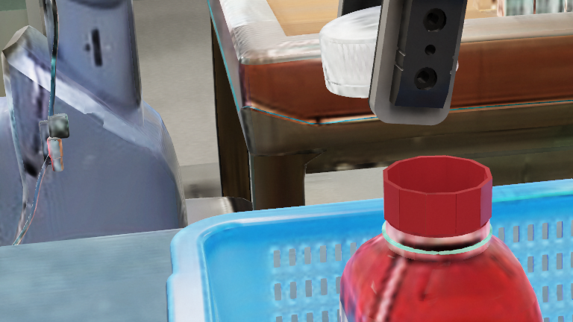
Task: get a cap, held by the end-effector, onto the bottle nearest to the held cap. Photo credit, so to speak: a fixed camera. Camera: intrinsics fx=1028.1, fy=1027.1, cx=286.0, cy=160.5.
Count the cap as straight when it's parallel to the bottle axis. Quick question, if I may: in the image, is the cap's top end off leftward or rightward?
It is off 7° leftward.

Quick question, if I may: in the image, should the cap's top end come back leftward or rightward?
It should come back 7° rightward.

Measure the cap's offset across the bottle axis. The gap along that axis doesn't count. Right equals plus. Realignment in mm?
13.6 mm

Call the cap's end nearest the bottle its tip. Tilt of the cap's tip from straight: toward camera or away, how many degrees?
Away, 2°

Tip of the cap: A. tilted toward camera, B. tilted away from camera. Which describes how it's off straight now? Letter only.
B

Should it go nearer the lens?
No

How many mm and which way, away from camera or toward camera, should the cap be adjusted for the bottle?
2.4 mm away from the camera.

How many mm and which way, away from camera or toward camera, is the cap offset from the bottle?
2.4 mm toward the camera.
